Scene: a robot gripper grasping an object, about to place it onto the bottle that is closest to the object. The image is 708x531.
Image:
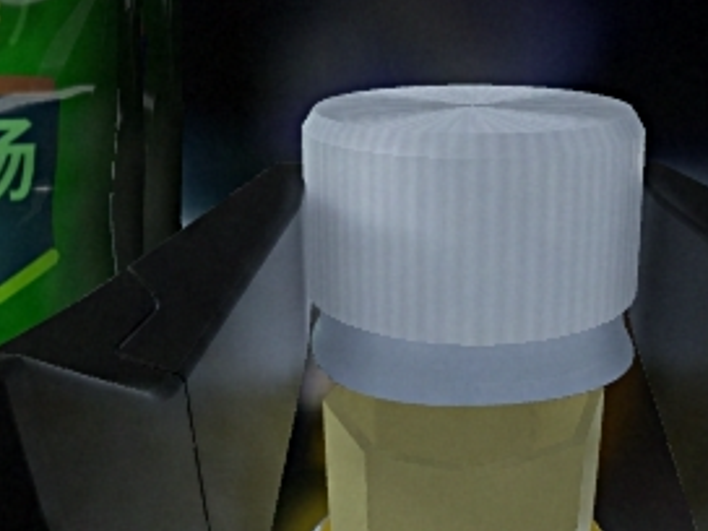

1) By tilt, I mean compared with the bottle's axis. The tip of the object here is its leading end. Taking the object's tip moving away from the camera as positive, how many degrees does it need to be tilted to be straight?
4°
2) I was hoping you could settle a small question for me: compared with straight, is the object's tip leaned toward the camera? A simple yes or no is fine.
Yes
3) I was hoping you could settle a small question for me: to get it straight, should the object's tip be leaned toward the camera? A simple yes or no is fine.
No
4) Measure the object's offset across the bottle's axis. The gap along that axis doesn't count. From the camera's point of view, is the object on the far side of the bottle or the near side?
The far side
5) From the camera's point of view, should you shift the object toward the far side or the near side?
The near side
